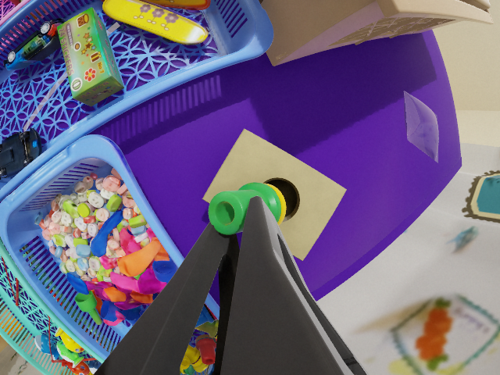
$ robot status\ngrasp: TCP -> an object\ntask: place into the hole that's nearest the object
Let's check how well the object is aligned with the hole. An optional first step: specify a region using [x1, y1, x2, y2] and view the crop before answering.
[210, 140, 330, 260]
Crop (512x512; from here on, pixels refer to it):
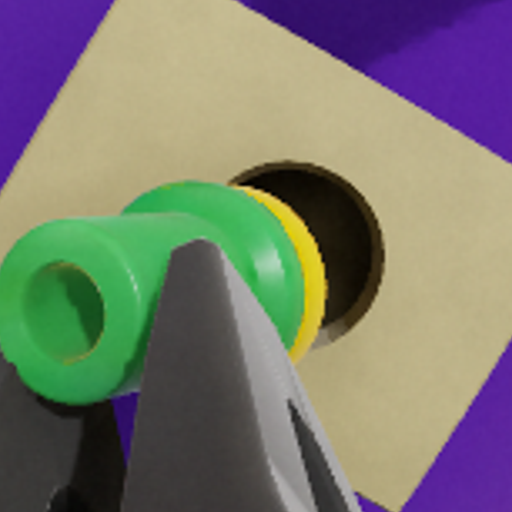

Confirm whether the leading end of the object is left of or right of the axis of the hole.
Left

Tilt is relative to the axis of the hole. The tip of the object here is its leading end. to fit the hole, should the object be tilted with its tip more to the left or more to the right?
left

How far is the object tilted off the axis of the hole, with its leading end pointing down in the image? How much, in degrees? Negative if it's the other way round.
-0.3

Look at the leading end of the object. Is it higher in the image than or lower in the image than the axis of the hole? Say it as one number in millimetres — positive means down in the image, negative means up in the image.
2.6

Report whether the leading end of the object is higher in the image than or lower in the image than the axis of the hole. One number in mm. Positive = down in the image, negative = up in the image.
2.6

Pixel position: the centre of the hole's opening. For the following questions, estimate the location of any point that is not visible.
(288, 257)

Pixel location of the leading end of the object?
(229, 287)

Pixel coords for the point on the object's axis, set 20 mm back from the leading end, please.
(134, 302)

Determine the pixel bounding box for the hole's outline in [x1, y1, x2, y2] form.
[191, 161, 384, 352]

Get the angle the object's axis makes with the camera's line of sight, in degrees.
25.8°

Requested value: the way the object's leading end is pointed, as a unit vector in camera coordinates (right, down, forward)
[0.49, 0.01, 0.87]

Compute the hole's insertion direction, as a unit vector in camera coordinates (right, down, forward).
[0.13, 0.02, 0.99]

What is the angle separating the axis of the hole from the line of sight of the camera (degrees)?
2.2°

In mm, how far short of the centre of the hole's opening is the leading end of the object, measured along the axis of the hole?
Unclear from nearly end-on: about 7 to 20 mm. A side view would help.

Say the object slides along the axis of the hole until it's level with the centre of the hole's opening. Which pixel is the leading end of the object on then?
(239, 277)

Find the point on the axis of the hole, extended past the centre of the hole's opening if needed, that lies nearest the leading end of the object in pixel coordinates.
(287, 263)
